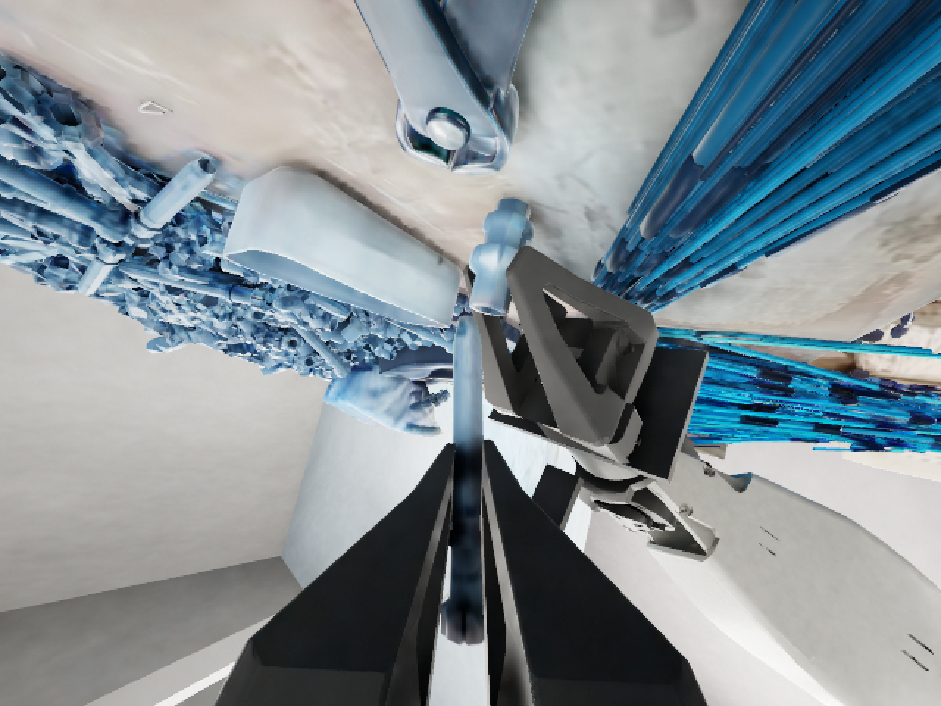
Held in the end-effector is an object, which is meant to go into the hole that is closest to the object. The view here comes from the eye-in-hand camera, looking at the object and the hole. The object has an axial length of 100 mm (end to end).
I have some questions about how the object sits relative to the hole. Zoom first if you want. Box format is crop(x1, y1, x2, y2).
crop(430, 270, 580, 420)
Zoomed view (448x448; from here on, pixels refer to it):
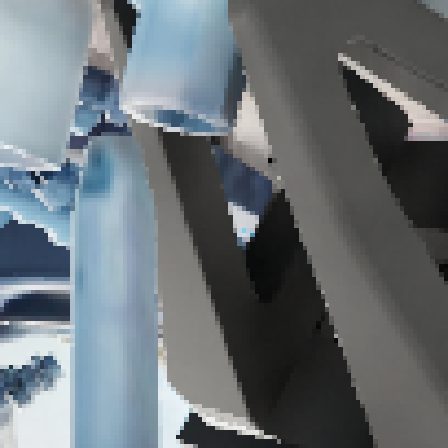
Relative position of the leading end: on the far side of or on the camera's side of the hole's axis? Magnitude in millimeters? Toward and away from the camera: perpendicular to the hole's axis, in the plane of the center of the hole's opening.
Unclear from this view: probably between 4.0 mm to the camera's side and 7.0 mm to the far side. A closer look or another angle would help.
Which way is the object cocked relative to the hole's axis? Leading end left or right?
left
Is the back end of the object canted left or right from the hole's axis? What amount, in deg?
right, 13°
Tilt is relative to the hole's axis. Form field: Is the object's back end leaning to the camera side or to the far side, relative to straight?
The back end leans 12° to the camera side.
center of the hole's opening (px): (175, 119)
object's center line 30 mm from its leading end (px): (115, 379)
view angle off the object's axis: 68°
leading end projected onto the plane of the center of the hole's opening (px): (122, 106)
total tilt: 18°
